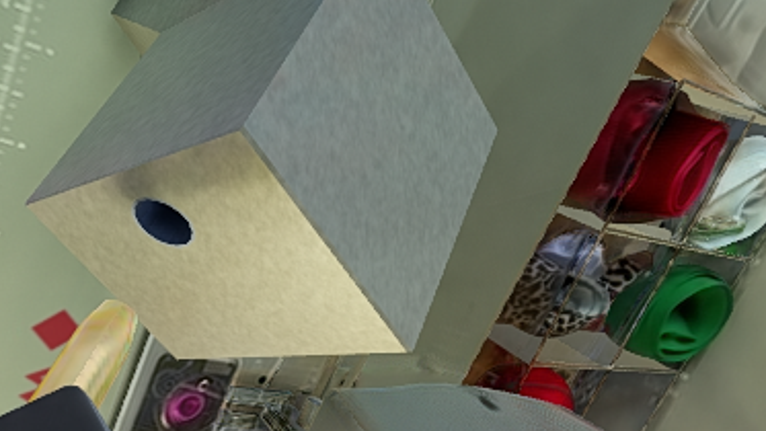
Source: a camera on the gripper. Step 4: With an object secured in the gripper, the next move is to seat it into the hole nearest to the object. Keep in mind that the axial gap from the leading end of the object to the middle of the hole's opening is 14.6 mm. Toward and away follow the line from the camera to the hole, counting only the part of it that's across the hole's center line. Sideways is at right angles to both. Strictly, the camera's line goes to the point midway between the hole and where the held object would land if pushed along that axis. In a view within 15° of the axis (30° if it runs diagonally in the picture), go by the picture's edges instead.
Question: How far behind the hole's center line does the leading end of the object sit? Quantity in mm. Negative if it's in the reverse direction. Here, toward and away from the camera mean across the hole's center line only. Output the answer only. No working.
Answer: +4.3
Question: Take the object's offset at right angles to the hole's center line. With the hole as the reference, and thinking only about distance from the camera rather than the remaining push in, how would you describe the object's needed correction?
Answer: Closer to the camera
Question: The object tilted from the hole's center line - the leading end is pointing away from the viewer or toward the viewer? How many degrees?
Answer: 3° away
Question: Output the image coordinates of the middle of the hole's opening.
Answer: (163, 223)
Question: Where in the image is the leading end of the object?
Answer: (122, 308)
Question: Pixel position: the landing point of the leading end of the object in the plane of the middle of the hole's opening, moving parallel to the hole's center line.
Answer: (165, 241)
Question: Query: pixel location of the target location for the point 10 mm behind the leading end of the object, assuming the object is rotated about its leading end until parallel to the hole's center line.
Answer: (90, 358)
